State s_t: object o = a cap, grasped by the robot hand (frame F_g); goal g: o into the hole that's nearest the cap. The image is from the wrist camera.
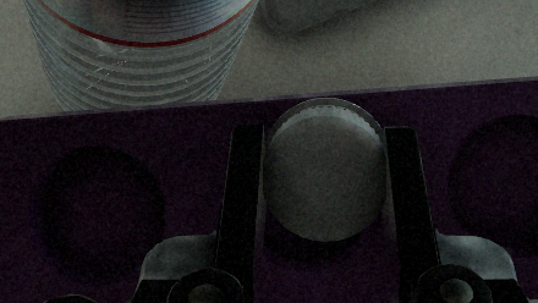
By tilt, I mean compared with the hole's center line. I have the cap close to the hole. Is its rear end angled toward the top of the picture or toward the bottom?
Bottom
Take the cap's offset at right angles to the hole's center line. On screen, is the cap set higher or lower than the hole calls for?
higher
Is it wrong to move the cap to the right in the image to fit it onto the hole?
Yes
